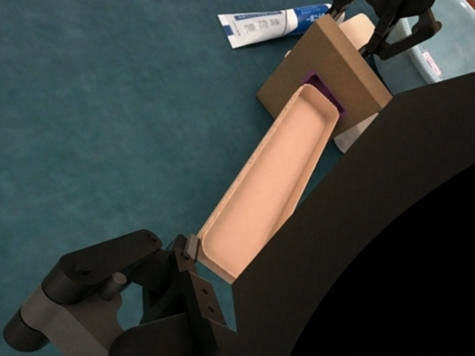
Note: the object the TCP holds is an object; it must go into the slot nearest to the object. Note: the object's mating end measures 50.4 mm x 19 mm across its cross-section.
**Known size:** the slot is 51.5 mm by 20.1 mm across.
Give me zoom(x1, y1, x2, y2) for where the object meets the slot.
zoom(150, 0, 380, 230)
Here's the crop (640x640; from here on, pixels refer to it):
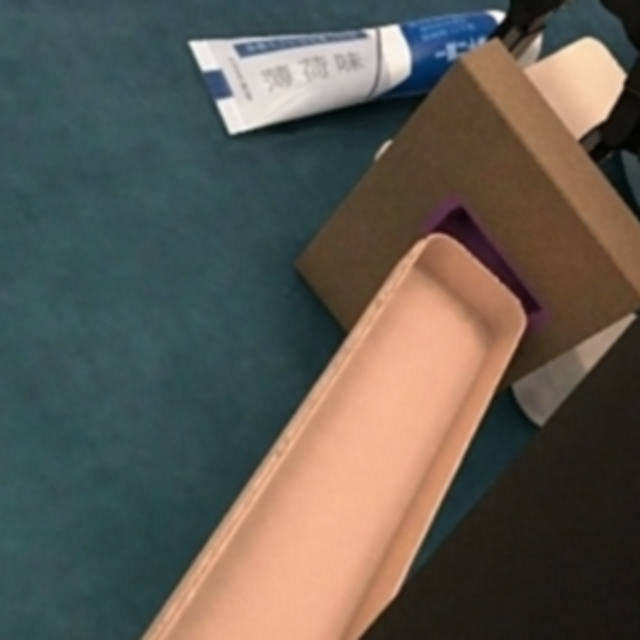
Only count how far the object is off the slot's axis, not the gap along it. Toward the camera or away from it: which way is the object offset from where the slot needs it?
Toward
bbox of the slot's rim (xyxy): [427, 202, 543, 336]
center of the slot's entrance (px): (484,271)
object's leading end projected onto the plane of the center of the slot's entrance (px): (487,267)
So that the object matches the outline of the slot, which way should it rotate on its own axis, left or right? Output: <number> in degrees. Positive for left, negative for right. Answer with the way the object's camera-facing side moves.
-0.1
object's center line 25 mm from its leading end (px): (447,319)
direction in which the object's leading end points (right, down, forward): [0.48, -0.70, 0.53]
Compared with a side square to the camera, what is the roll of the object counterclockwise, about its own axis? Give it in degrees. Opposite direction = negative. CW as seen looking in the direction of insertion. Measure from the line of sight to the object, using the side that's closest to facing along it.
-17.1
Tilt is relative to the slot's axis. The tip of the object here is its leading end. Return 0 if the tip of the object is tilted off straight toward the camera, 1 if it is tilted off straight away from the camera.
1
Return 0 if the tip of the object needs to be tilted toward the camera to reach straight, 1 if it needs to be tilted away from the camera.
0
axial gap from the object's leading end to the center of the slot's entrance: 11.8 mm
